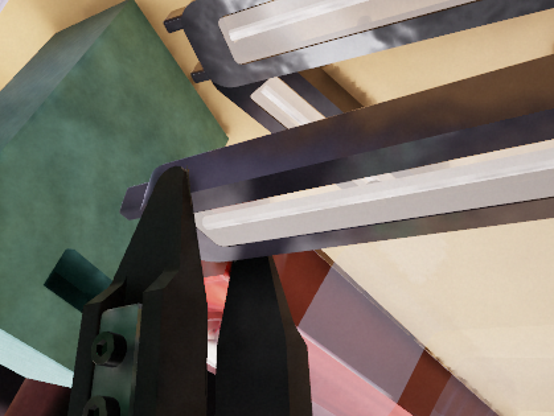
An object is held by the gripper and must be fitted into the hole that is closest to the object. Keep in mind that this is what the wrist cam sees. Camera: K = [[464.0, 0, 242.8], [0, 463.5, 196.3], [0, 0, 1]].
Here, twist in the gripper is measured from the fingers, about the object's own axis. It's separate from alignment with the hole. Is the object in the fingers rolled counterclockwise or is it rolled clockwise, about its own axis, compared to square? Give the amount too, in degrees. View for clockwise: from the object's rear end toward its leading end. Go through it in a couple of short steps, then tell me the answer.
Across its leading end, its midline runs from (147, 235) to (155, 210)
Square in the fingers, that would run from (149, 236) to (153, 209)
So it's rolled about 8° clockwise
So: Clockwise, 8 degrees
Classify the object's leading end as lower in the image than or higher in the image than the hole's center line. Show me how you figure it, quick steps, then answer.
Leading end at (151, 222), hole at (93, 292)
Gap along the axis ≈ 29.6 mm
Pushed straight in, it lands at (84, 228)
Its miss has a component of 65.1 px up in the image
Scale that way ≈ 3.18 px/mm
Offset = 65.1 / 3.18 = 20.5 mm
So: Higher
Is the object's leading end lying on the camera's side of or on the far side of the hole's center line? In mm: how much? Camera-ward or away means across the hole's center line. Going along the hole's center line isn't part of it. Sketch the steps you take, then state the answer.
Leading end at (151, 222), hole at (93, 292)
Gap along the axis ≈ 29.6 mm
Pushed straight in, it lands at (84, 228)
Its miss has a component of 10.9 px towards the camera
Scale that way ≈ 2.63 px/mm
Offset = 10.9 / 2.63 = 4.1 mm
So: Camera's side, 4.1 mm
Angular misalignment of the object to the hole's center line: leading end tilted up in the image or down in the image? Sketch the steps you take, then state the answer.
Leading end at (151, 222)
50 mm back along its center line: (315, 189)
If it were straight, that would be at (313, 209)
The difference has a component of 21.4 px up in the image
At about 4.42 px/mm, that's 21.4 / 4.42 = 4.8 mm
Its rear end leans asin(4.8 / 50) = 6° that way, so its leading end points down in the image
So: Down
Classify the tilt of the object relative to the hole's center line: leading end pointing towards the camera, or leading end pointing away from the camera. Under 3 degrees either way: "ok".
ok
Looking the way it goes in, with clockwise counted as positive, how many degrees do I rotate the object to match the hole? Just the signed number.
+7
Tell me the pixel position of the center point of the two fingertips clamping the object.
(219, 195)
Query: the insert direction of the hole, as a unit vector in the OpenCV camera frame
[-0.83, 0.09, 0.55]
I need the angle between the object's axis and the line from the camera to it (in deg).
48 degrees
